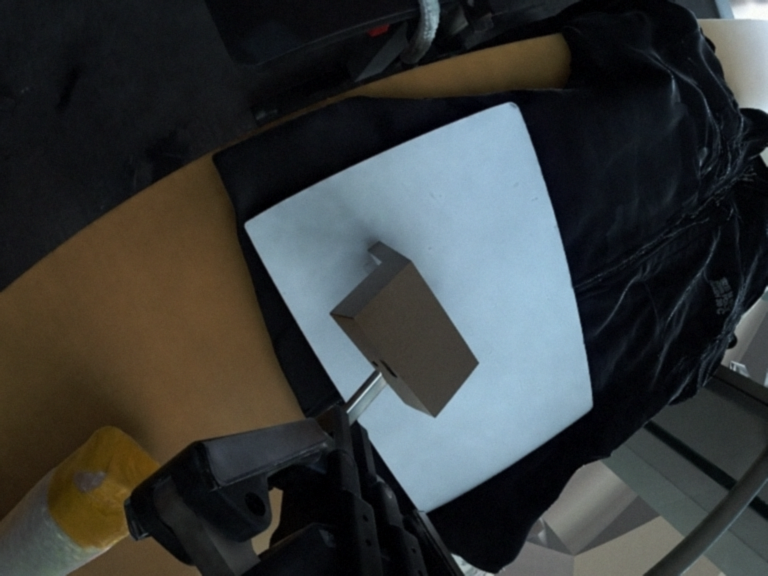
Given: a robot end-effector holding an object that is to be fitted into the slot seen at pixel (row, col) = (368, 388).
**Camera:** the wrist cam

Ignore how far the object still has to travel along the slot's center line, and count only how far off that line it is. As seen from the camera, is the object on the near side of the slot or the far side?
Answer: near

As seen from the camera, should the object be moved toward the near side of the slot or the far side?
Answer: far

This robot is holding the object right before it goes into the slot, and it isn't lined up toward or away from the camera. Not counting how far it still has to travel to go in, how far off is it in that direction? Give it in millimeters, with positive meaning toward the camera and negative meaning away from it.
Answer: +4.8 mm
